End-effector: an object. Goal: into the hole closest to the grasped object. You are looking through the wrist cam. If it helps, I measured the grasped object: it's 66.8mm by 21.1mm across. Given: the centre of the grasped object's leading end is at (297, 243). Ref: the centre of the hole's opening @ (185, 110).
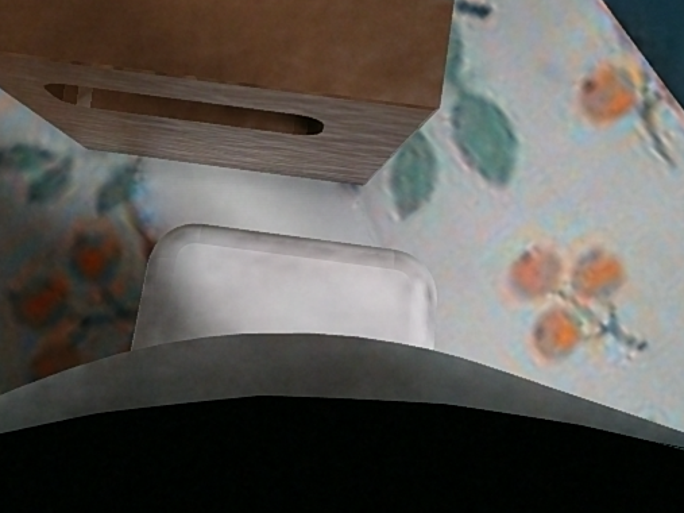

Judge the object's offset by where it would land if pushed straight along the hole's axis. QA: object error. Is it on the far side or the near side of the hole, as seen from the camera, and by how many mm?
Near side, 13 mm
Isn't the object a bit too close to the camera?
Yes
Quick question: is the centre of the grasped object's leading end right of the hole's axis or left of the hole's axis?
Right
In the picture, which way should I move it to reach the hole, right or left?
left
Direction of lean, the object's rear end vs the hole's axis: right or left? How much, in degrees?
1° left
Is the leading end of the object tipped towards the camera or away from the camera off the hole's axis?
Away
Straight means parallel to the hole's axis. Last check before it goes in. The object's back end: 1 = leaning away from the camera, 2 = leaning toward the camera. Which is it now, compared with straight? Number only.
2
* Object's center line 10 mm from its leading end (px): (292, 283)
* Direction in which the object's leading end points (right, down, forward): [0.14, -0.93, 0.34]
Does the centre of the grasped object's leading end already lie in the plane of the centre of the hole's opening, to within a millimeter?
No
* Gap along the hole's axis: 30 mm
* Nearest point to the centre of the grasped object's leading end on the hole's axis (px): (169, 228)
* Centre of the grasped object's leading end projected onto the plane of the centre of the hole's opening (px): (314, 118)
